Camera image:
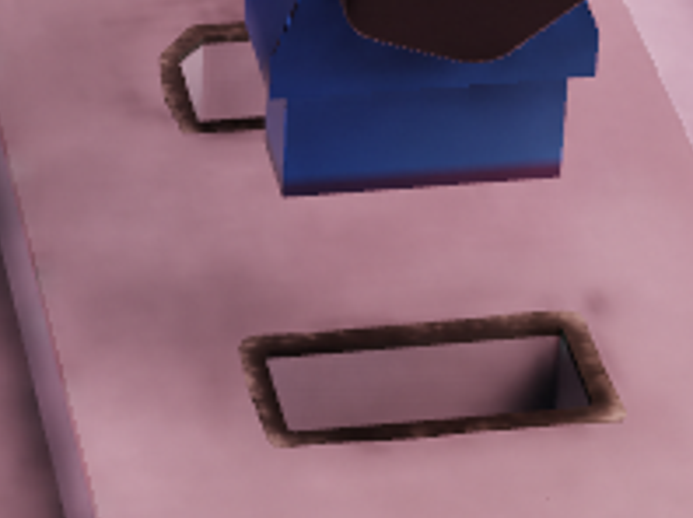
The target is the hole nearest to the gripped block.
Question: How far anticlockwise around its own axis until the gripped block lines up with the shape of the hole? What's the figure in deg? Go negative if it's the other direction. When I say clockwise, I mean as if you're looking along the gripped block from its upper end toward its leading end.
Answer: 1

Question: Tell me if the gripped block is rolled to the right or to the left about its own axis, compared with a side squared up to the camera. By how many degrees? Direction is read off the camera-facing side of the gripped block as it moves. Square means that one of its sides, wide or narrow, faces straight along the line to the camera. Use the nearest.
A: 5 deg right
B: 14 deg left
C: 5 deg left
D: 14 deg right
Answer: D

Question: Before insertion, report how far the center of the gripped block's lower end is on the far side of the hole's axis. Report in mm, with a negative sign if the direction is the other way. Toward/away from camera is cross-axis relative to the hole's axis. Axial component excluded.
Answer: 0.6

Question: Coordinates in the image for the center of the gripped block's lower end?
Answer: (411, 158)

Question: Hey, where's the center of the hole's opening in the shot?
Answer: (427, 378)

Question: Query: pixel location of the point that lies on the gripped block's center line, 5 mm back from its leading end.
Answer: (415, 95)

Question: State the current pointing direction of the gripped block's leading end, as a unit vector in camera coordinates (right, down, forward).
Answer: [0.00, 0.86, 0.50]

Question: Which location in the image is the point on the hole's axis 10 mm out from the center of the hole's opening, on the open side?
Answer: (435, 258)

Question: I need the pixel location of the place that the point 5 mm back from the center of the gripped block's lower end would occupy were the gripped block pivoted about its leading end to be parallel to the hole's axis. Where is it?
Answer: (415, 95)

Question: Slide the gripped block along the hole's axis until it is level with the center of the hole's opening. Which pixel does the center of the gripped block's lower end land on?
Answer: (398, 371)

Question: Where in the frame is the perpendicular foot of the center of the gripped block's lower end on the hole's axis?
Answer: (441, 166)
